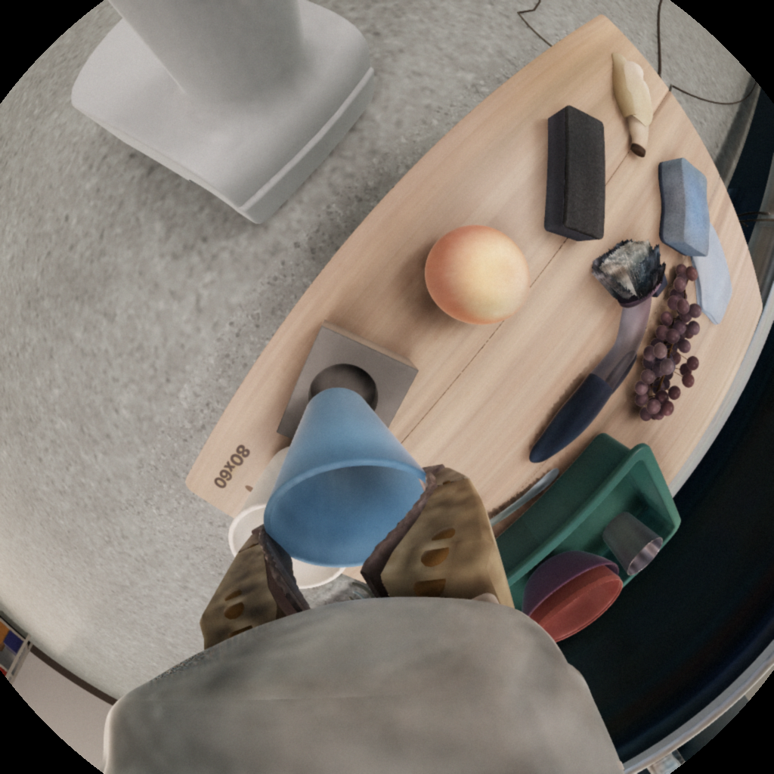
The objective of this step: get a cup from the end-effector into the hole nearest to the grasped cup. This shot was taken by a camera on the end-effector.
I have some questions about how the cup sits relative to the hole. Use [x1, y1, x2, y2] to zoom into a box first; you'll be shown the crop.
[250, 320, 490, 560]
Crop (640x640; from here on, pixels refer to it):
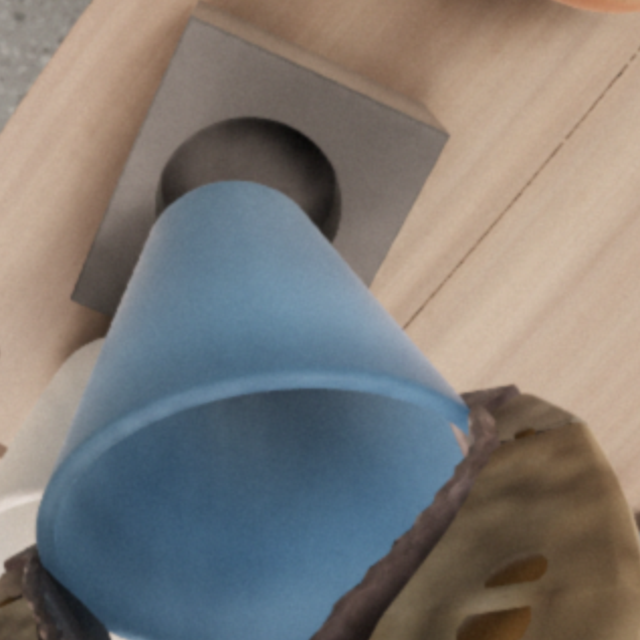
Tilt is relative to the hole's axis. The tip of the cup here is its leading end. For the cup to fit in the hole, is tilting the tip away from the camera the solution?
Yes
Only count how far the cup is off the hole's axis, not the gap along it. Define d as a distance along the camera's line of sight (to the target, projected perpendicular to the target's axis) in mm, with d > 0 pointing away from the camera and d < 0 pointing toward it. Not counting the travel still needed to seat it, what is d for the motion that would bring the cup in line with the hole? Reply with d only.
-4.3
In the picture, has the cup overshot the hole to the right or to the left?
It has overshot to the left.
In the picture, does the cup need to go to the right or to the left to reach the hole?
It needs to go to the right.
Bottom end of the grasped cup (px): x=230, y=248
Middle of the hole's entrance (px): x=248, y=208
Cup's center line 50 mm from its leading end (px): x=252, y=384
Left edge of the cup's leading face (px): x=148, y=251
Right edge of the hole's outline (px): x=341, y=210
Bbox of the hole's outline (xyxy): [155, 118, 341, 292]
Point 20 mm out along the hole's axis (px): x=248, y=235
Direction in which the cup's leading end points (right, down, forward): [-0.21, -0.51, 0.84]
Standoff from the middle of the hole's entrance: 18.5 mm
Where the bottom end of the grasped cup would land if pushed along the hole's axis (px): x=231, y=222
